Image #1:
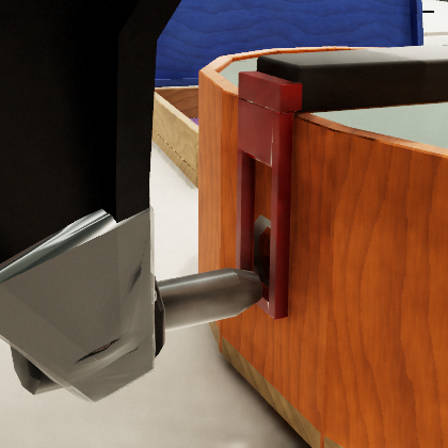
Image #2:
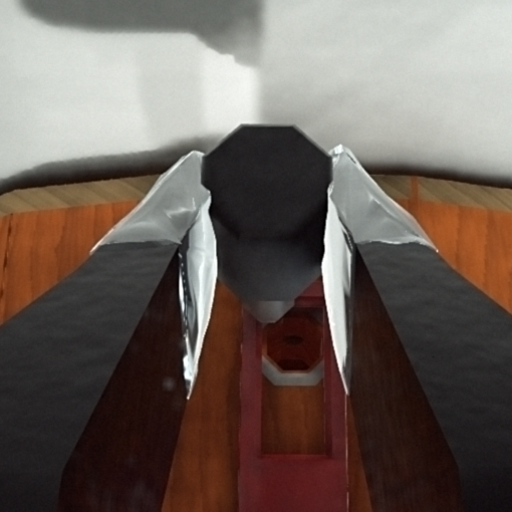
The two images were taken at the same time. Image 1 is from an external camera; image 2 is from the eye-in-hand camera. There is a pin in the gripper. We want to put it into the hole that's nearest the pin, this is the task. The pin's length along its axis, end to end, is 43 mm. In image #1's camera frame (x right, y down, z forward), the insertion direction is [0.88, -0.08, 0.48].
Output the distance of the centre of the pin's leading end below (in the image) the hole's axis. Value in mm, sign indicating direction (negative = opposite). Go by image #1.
11.1
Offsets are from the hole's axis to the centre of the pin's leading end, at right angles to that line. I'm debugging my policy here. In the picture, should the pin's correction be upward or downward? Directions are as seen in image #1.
Upward
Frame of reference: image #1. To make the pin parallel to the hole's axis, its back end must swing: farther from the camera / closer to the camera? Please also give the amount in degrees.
Farther, 0.8°
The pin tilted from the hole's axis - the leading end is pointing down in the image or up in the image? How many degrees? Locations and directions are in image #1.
Down, 0.5°
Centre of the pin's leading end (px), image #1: (256, 286)
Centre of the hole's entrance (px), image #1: (255, 224)
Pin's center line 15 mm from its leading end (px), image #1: (181, 302)
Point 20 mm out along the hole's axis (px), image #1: (154, 242)
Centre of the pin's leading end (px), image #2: (268, 307)
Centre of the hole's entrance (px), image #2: (293, 375)
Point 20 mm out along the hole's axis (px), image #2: (297, 324)
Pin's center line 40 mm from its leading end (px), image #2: (267, 186)
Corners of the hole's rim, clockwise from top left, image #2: (261, 301), (326, 301), (328, 455), (259, 455)
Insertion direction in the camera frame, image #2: [-0.05, 0.53, 0.84]
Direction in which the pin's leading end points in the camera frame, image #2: [-0.04, 0.52, 0.85]
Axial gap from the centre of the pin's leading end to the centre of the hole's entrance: 1.8 mm
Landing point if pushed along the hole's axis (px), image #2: (268, 312)
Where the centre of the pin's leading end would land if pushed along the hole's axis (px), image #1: (265, 284)
